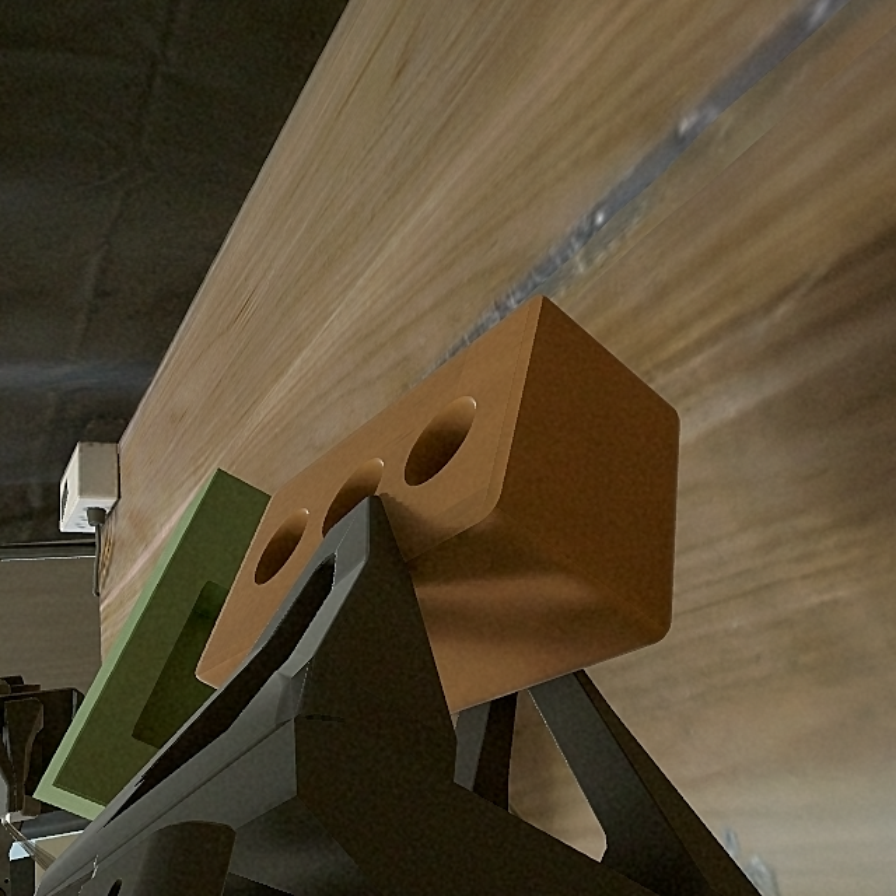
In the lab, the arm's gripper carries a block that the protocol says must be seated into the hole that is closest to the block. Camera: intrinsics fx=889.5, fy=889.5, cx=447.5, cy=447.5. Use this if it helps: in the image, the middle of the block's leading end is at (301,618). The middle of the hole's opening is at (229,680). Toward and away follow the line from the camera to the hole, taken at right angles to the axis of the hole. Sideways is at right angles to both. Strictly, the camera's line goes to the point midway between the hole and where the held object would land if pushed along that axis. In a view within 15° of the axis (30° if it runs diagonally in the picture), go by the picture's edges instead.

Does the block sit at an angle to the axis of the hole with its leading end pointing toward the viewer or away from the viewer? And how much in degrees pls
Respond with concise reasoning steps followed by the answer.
If it were straight, the block would be seen about 24° from end-on
It's seen about 36° from end-on
Its rear end leans 36 - 24 = 12° away from the viewer, so its leading end points toward the viewer
Answer: 12° toward
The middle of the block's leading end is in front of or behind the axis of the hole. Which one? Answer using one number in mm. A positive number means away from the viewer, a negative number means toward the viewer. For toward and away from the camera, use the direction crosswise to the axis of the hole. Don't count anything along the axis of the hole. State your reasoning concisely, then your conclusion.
Leading end at (301,618), hole at (229,680)
Gap along the axis ≈ 111.2 mm
Pushed straight in, it lands at (186,692)
Its miss has a component of 43.3 px toward the viewer
Scale that way ≈ 2.9 px/mm
Offset = 43.3 / 2.9 = 14.9 mm
Answer: -14.9
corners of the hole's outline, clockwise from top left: (206,579), (315,632), (252,789), (129,736)
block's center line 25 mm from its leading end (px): (359,586)
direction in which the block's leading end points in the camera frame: [-0.64, 0.41, 0.65]
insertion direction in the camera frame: [-0.49, 0.38, 0.79]
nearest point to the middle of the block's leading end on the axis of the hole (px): (356,605)
